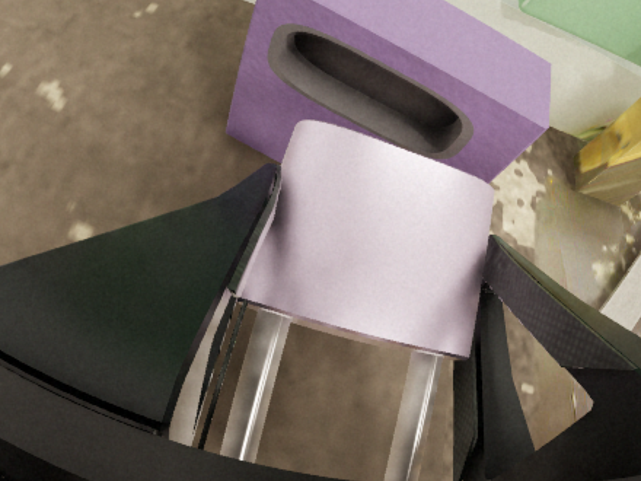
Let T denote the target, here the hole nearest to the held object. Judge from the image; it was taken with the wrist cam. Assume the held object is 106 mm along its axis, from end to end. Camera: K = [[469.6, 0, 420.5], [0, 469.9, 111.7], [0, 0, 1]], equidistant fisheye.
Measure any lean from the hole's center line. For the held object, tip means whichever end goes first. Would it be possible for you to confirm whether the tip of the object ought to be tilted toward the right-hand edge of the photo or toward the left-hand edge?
It ought to be tilted toward the right-hand edge.
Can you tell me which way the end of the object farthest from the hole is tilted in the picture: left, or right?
Right
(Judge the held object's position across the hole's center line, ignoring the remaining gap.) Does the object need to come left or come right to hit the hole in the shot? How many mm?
Left, 13.9 mm
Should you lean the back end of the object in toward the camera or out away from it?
toward
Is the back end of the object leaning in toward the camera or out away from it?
away
